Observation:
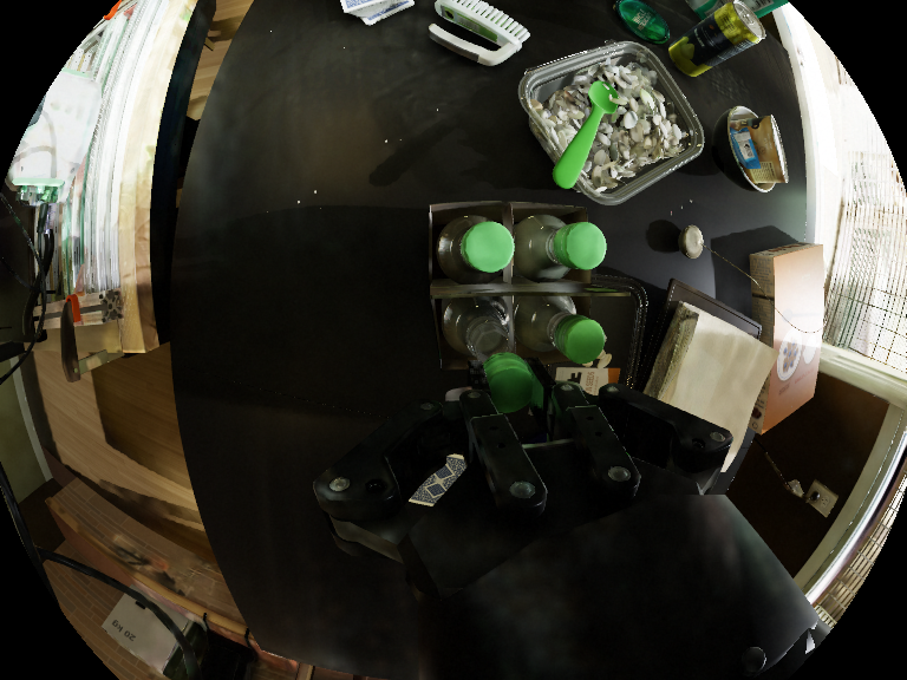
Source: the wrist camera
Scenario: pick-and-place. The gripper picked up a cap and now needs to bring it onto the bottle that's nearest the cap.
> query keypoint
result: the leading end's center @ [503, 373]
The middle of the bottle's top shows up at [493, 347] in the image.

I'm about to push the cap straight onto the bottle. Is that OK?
Not yet. Swing the cap's tail end 9 degrees up in the image, pivoting on its leading end. Shift the cap 4.4 mm left and 12.4 mm up in the image. Then guide it straight on.
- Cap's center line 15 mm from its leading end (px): [508, 389]
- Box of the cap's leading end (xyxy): [478, 351, 526, 394]
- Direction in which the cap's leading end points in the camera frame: [-0.05, -0.39, 0.92]
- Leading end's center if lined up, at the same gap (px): [495, 350]
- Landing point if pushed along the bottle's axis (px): [500, 370]
